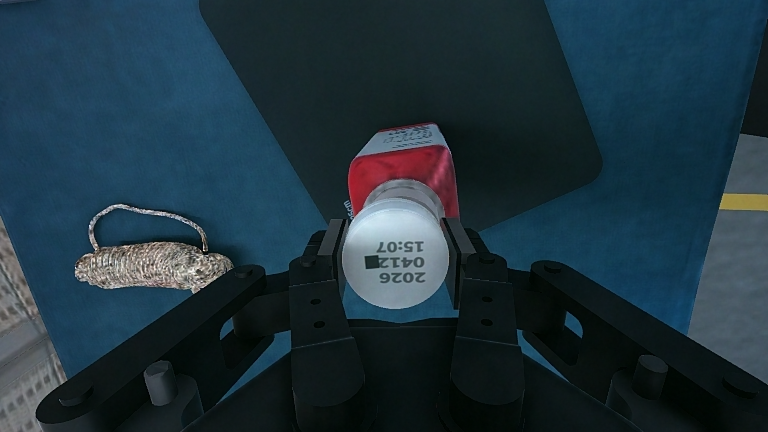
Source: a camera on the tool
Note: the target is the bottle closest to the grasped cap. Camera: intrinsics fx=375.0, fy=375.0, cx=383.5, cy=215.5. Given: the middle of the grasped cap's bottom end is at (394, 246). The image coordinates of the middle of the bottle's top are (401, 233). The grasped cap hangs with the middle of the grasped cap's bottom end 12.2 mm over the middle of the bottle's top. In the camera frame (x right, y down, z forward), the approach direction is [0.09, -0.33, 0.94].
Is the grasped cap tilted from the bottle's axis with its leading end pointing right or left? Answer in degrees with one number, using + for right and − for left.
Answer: -5
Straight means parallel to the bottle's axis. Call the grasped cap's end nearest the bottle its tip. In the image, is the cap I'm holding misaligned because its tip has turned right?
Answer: No
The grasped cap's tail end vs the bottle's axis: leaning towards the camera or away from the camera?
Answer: towards
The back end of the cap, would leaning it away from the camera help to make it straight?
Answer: Yes
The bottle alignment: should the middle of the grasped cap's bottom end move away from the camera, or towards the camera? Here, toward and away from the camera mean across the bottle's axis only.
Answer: towards
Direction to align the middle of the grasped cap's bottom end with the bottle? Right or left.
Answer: right
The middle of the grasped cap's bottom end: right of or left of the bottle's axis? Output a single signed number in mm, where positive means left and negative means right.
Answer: 2.1
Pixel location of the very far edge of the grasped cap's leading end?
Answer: (388, 291)
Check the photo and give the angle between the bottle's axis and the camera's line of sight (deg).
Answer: 22 degrees
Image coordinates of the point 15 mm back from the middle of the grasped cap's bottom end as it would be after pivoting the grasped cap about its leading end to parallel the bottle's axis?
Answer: (391, 262)
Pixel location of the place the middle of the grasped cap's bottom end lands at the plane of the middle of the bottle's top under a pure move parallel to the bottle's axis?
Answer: (396, 234)
